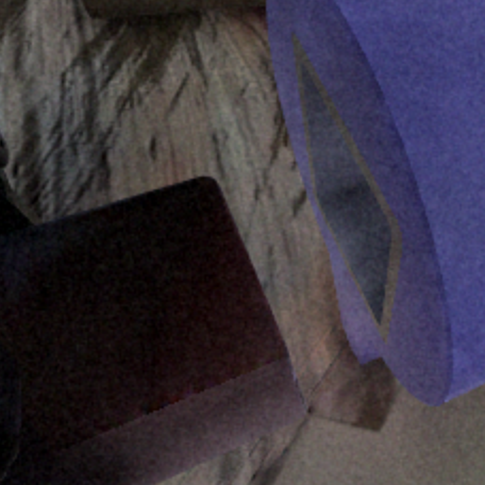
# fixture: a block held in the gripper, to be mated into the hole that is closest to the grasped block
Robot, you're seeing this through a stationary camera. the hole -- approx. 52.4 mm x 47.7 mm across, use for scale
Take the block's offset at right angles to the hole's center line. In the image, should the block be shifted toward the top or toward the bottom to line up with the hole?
Toward the top
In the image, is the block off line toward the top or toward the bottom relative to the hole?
Toward the bottom
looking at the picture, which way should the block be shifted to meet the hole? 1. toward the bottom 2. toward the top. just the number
2
